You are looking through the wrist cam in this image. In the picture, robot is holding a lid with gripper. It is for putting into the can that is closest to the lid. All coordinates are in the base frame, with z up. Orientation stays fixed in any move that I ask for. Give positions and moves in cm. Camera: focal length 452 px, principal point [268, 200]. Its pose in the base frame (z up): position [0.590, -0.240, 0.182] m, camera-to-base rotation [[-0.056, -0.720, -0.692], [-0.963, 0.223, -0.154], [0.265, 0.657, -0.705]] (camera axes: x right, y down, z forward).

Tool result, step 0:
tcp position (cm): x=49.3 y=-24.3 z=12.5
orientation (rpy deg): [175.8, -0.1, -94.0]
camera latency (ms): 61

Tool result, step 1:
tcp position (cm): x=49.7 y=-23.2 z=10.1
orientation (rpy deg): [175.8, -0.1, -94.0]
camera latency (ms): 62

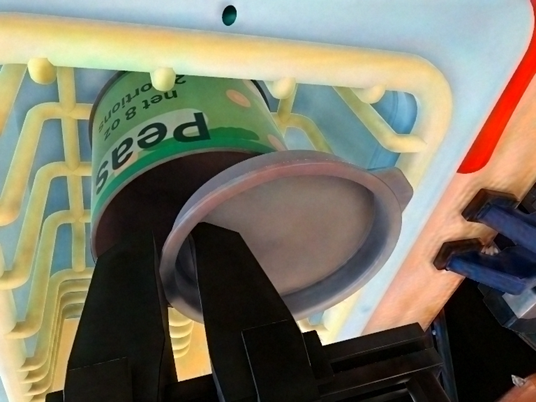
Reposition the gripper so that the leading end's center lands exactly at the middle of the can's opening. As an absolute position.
x=49.5 y=-21.4 z=9.6
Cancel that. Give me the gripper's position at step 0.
x=49.3 y=-24.3 z=12.5
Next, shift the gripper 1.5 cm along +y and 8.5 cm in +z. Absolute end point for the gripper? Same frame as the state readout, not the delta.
x=49.7 y=-21.7 z=18.6
